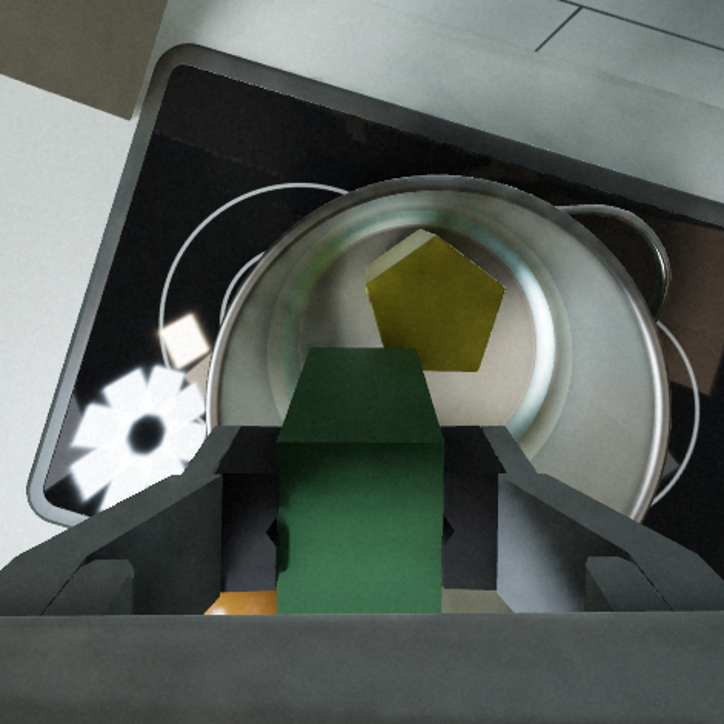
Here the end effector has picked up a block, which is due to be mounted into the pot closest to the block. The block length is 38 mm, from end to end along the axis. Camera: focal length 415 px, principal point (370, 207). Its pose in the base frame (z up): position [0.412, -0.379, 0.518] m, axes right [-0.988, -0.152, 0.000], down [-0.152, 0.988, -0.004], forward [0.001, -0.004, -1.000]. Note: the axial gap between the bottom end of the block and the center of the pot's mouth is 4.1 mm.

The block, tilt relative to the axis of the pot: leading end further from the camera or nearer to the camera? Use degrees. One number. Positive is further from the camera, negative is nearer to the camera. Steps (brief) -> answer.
Leading end at (362, 421)
30 mm back along its center line: (360, 518)
If it were straight, that would be at (359, 508)
The difference has a component of 10.2 px further from the camera
At about 5.71 px/mm, that's 10.2 / 5.71 = 1.8 mm
Its back end leans asin(1.8 / 30) = 3° that way, so its leading end points nearer to the camera
Final answer: -3
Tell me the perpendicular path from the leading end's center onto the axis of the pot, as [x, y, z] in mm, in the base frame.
[-19.1, -4.1, 0.0]
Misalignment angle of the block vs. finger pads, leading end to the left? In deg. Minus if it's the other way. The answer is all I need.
-1
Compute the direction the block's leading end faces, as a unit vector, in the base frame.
[0.02, -0.06, -1.00]
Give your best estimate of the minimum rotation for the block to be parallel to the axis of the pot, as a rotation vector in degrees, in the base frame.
[3, 1, 0]
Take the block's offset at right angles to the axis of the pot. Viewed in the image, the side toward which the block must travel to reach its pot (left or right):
Right
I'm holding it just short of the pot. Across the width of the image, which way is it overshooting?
To the left.
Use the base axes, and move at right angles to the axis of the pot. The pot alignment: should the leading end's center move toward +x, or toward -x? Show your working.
Move to the right ≈ 19.4 mm, along [-0.96, -0.30, 0.00]
Move further from the camera ≈ 1.8 mm, along [-0.30, 0.96, 0.00]
x: 19.4 × -0.96 + 1.8 × -0.3 = -19.2 mm
Final answer: -x
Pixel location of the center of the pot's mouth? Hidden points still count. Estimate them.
(438, 408)
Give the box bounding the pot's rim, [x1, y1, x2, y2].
[216, 186, 660, 631]
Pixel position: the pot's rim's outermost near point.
(405, 188)
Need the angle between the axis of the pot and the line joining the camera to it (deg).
27°
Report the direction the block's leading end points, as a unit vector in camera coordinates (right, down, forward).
[-0.01, -0.06, 1.00]
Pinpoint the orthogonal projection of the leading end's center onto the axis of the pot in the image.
(441, 416)
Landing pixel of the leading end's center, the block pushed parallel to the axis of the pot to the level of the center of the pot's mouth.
(362, 413)
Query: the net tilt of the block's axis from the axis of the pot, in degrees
3°
